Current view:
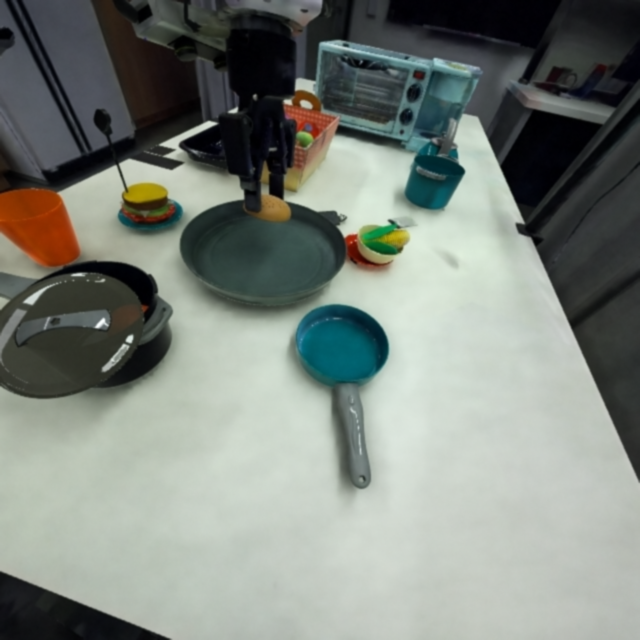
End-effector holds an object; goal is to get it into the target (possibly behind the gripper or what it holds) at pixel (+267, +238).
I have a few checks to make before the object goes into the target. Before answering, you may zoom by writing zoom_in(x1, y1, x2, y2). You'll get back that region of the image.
zoom_in(70, 100, 400, 430)
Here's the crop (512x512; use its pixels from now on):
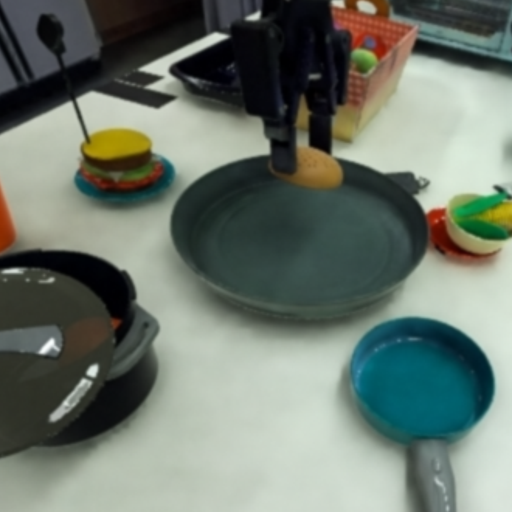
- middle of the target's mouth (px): [306, 215]
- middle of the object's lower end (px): [305, 174]
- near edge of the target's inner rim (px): [308, 302]
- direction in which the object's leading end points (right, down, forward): [-0.27, 0.77, 0.58]
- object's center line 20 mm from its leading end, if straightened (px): [305, 153]
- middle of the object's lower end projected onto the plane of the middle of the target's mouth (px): [306, 213]
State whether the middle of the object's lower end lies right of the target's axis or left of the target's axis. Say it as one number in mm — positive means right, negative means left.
-0.3
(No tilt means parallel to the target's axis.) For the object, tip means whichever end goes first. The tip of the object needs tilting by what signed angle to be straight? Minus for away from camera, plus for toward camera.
-11°
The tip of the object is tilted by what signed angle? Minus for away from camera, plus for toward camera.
+11°
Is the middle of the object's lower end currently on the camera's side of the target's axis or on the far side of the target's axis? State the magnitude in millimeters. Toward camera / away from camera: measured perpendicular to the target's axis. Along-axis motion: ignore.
Unclear from this view: somewhere between 2.0 mm to the camera's side and 10.0 mm to the far side. A closer look or another angle would help.
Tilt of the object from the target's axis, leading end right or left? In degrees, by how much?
left, 10°
